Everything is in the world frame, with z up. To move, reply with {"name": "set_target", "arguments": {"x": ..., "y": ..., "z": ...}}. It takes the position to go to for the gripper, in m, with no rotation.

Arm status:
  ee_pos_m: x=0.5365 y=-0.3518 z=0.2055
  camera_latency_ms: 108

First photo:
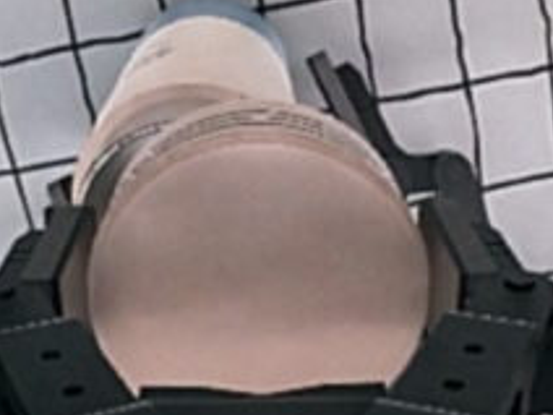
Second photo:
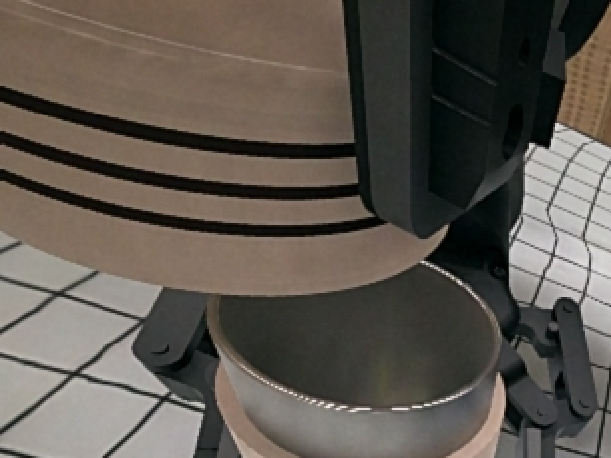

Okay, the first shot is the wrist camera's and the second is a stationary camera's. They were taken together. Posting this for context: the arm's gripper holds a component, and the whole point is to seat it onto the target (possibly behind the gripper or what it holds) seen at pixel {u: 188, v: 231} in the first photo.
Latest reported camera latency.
108 ms
